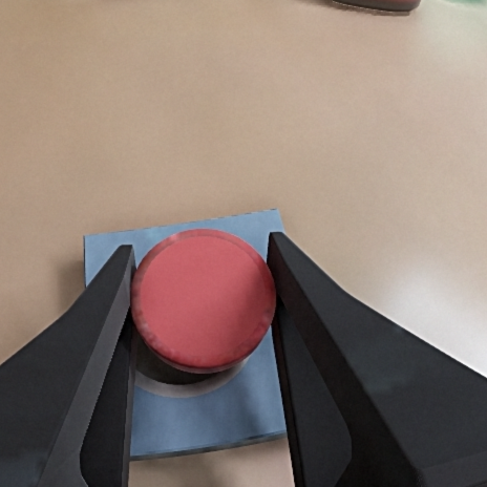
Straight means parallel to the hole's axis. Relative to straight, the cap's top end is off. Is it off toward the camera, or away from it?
toward

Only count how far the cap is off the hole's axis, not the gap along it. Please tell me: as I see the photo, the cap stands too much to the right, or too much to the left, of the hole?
Too much to the right

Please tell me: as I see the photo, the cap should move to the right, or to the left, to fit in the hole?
To the left

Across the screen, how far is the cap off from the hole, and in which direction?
6.2 mm to the right

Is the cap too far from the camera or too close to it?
Too close to the camera, by 1.0 mm.

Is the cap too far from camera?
No
